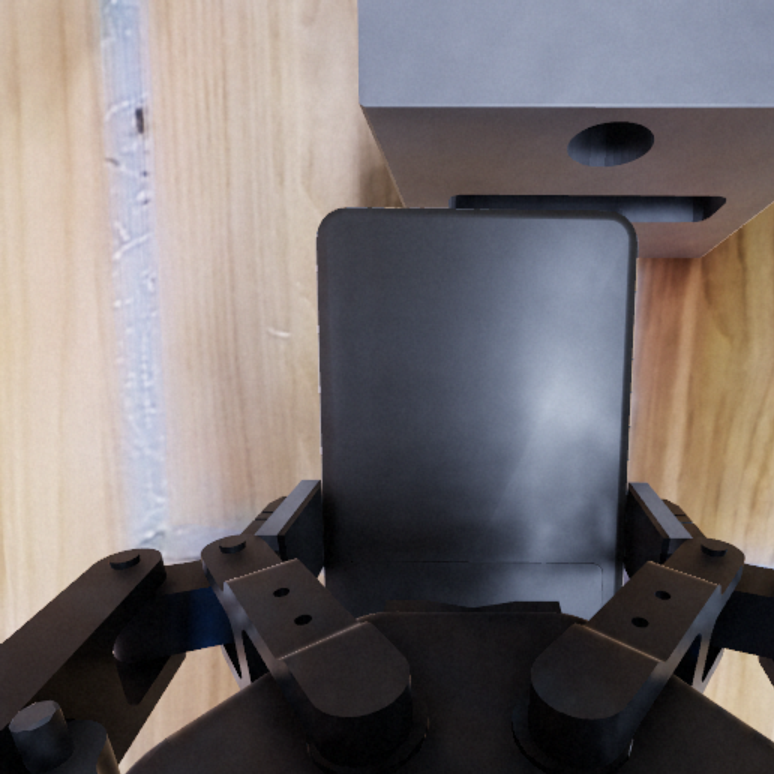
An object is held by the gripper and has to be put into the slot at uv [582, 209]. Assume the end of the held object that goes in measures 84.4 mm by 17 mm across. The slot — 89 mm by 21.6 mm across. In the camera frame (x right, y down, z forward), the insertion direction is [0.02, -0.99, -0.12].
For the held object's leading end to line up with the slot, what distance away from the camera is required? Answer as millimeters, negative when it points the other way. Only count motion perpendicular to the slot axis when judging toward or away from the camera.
38.3
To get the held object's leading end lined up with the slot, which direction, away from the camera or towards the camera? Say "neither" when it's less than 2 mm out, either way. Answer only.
away
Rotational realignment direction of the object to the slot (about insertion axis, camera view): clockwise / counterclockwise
counterclockwise
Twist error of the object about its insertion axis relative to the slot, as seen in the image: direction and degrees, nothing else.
clockwise 2°
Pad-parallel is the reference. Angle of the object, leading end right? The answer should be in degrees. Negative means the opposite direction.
0
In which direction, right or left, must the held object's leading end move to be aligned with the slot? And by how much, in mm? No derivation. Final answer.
30.9 mm right
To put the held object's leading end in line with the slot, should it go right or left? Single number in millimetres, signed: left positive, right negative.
-30.9
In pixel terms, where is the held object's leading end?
[477, 215]
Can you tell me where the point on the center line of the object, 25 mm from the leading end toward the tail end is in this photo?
[476, 312]
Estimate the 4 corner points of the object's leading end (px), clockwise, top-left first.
[327, 201], [627, 205], [612, 228], [342, 224]
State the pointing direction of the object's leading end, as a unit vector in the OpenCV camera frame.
[0.01, -0.99, -0.11]
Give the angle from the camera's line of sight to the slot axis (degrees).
69
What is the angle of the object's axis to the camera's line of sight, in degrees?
69
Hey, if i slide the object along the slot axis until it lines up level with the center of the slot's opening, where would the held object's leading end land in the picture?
[478, 152]
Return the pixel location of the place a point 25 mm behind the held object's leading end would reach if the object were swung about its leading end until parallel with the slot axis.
[476, 312]
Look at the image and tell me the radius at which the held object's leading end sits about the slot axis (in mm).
49.2
